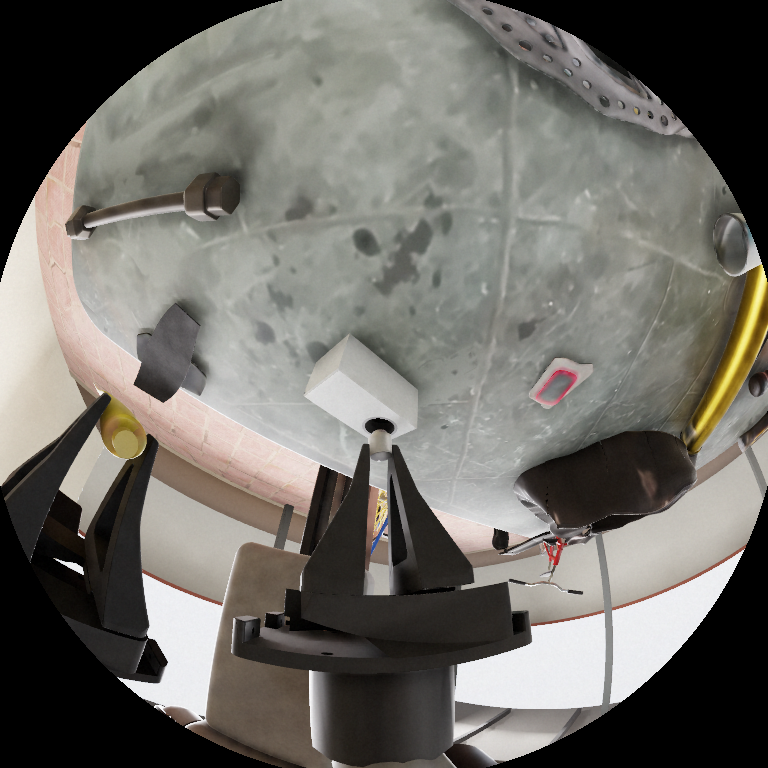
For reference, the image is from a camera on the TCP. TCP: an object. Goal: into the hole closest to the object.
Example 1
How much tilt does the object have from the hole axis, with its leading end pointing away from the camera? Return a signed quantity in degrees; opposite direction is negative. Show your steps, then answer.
If it were straight, the object would be seen about 56° from end-on
It's seen about 58° from end-on
Its back end leans 58 - 56 = 2° away from the camera, so its leading end points towards the camera
Final answer: -2
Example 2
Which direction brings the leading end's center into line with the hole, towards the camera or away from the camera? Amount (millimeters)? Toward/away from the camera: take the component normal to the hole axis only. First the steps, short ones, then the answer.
Leading end at (379, 432), hole at (379, 427)
Gap along the axis ≈ 3.9 mm
Pushed straight in, it lands at (380, 427)
Its miss has a component of 0.5 px towards the camera
Scale that way ≈ 1.05 px/mm
Offset = 0.5 / 1.05 = 0.5 mm
Final answer: 0.5 mm away
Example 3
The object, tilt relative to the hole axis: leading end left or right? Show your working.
Leading end at (379, 432)
10 mm back along its center line: (380, 449)
If it were straight, that would be at (377, 448)
The difference has a component of 3.8 px right
At about 1.95 px/mm, that's 3.8 / 1.95 = 1.9 mm
Its back end leans asin(1.9 / 10) = 11° that way, so its leading end points left
Final answer: left
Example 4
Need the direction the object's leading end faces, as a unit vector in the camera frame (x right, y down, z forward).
[-0.10, -0.74, 0.67]
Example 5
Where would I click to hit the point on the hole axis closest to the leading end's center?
(378, 433)
